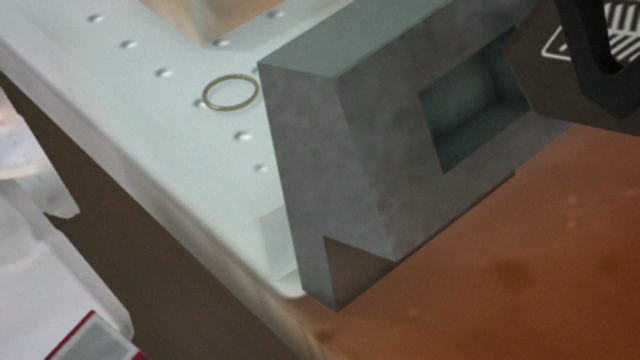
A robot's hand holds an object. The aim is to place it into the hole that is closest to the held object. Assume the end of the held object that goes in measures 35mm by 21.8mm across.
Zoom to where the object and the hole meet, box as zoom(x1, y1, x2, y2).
zoom(290, 0, 640, 350)
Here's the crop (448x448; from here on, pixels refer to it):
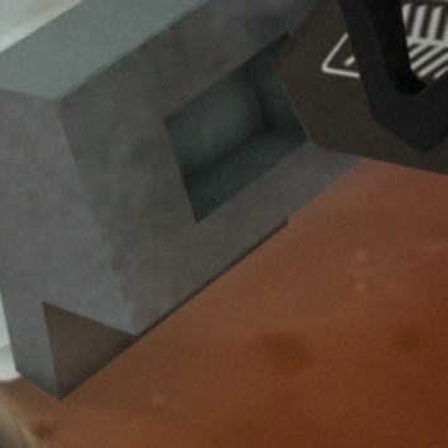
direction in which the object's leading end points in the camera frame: [-0.62, -0.18, 0.76]
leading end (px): (325, 54)

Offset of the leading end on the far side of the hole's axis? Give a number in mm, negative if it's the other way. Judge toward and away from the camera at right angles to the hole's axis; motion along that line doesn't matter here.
19.7
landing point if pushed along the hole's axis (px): (318, 54)
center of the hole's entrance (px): (242, 126)
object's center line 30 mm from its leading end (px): (434, 69)
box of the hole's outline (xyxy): [162, 31, 315, 224]

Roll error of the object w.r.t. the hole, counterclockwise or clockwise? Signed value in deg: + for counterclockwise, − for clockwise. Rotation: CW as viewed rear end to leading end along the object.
14

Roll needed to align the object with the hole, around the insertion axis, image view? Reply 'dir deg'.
cw 14
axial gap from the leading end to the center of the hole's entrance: 1.8 mm
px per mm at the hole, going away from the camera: 3.3
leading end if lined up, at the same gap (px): (248, 128)

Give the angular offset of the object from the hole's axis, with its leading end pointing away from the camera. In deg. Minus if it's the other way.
-1
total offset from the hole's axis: 27.0 mm
